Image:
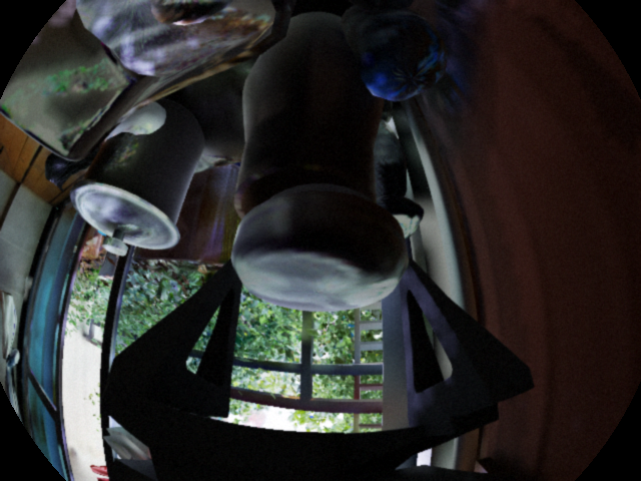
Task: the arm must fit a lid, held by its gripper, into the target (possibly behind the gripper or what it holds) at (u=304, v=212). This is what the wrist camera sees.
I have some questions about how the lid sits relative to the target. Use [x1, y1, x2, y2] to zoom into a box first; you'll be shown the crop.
[210, 80, 510, 380]
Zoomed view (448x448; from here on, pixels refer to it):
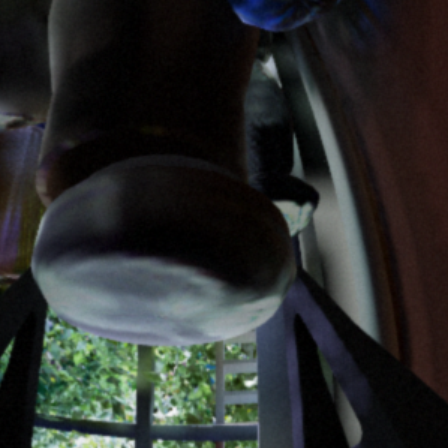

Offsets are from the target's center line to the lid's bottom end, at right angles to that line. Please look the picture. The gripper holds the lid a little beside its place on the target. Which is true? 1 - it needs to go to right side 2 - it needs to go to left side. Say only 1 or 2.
2

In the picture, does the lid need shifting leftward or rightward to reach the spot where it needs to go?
It needs shifting leftward.

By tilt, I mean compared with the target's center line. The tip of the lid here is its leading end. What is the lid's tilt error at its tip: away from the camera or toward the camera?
The tip is off by 9° away from the camera.

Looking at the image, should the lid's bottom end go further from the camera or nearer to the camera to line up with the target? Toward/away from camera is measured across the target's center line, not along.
further

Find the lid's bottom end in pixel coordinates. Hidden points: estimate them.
[164, 225]

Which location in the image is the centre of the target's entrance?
[141, 198]

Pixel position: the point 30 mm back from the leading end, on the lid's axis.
[162, 305]

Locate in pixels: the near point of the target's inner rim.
[140, 133]

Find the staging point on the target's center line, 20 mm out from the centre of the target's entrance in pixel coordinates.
[138, 247]

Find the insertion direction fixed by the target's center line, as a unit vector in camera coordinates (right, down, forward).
[0.02, -0.90, 0.43]

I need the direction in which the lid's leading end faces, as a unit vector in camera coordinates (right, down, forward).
[0.02, -0.83, 0.56]

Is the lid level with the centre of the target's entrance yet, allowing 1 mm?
no

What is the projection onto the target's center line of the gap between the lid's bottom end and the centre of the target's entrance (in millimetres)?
13.4 mm

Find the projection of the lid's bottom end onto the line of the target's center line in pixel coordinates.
[139, 230]

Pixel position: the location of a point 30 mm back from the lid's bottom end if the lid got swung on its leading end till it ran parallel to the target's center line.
[162, 310]
